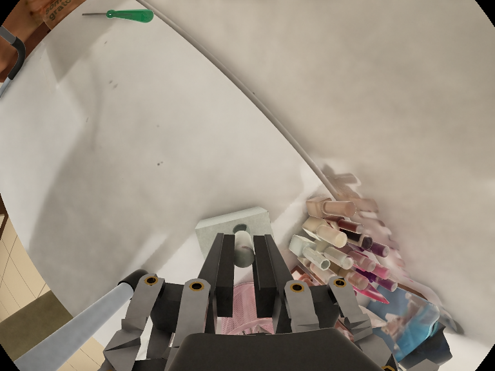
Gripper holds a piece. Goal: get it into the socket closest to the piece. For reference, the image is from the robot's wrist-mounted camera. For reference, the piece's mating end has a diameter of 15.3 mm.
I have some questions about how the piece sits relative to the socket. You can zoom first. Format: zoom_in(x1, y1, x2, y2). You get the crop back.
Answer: zoom_in(190, 200, 290, 300)
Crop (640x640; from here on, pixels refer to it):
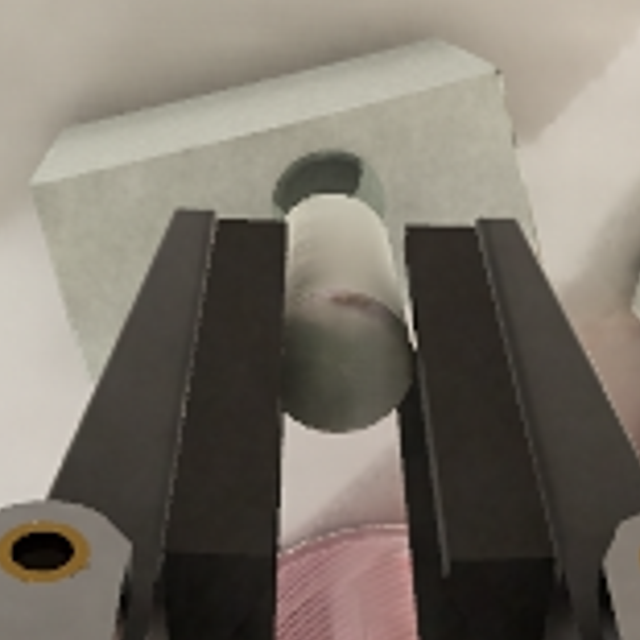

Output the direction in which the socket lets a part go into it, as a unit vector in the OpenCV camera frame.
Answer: [-0.13, 0.01, 0.99]

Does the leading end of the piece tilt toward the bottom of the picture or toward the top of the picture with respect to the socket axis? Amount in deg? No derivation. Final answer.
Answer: 0°

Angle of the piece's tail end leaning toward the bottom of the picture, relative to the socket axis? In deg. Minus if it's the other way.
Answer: 0

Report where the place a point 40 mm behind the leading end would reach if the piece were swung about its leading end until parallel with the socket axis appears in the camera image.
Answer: (374, 340)

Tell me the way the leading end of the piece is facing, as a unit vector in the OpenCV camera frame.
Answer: [-0.06, 0.02, 1.00]

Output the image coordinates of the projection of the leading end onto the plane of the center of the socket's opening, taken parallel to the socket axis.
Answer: (315, 207)

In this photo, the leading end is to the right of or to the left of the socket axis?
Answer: Left

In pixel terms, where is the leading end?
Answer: (332, 246)

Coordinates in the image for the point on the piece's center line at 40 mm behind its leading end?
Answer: (345, 339)

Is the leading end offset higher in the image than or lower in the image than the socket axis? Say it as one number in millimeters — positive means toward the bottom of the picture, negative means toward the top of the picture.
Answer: 0.2

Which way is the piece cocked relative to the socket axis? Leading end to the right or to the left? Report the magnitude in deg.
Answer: Right, 4°

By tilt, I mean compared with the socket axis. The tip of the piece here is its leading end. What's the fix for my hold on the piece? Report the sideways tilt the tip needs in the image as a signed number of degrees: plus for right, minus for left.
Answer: -4°

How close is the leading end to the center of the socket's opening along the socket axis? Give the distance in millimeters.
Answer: Can't tell exactly from nearly end-on: roughly 6 to 26 mm. A side view would settle it.

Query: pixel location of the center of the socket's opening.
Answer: (329, 205)

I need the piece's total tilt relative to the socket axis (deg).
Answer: 4°
